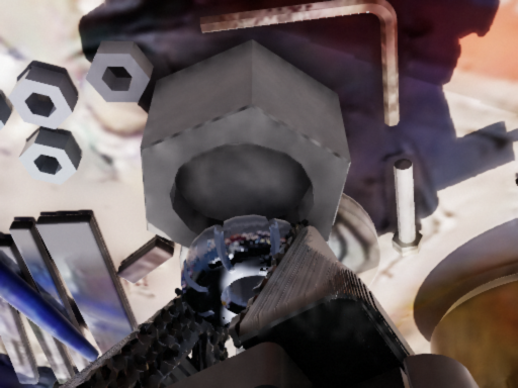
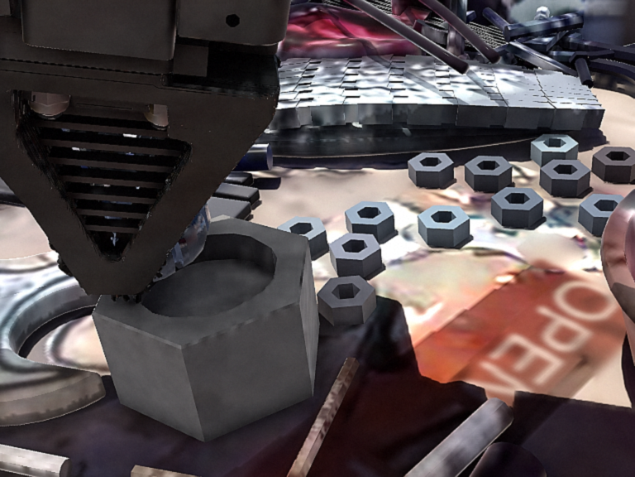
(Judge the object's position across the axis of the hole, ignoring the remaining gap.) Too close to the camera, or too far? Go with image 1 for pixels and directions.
Too far.

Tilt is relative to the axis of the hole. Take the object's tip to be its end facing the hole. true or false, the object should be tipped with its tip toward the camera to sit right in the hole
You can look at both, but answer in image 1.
true

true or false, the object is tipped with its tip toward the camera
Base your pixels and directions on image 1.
false

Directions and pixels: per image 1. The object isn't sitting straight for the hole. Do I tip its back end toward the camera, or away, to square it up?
Away

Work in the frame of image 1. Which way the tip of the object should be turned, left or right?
It should be turned to the right.

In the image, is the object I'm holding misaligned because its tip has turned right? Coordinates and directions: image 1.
No

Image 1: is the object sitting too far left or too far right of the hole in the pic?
too far right

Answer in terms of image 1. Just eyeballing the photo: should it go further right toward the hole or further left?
It should go further left.

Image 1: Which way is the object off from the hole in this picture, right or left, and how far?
Right, 1.9 mm
